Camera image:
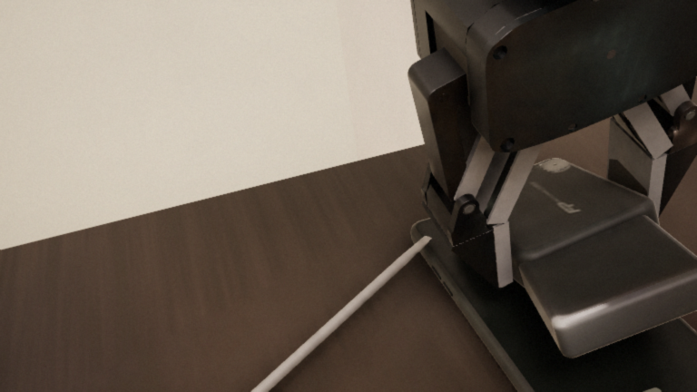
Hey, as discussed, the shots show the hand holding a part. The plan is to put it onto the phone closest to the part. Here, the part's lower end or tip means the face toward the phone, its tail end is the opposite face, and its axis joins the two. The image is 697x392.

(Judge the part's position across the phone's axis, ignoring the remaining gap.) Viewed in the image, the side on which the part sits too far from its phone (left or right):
Right

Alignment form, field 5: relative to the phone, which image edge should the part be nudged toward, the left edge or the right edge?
Left edge

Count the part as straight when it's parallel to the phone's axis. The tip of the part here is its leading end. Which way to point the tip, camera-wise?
Away from the camera.

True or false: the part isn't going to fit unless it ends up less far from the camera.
False

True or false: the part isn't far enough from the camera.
True

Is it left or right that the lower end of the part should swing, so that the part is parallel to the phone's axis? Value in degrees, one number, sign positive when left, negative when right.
+14

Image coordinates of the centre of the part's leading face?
(573,255)

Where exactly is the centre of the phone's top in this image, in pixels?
(550,288)

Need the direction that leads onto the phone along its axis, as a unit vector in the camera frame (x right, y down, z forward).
[0.13, 0.85, 0.51]

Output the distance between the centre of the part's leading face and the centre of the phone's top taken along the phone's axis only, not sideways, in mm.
19.1 mm

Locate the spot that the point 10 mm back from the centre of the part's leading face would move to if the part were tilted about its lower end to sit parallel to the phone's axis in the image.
(574,234)

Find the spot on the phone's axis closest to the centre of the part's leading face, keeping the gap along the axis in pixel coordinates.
(550,250)

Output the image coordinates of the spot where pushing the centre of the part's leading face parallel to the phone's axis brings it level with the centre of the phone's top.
(573,293)

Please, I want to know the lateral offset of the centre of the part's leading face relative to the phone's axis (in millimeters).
9.5 mm
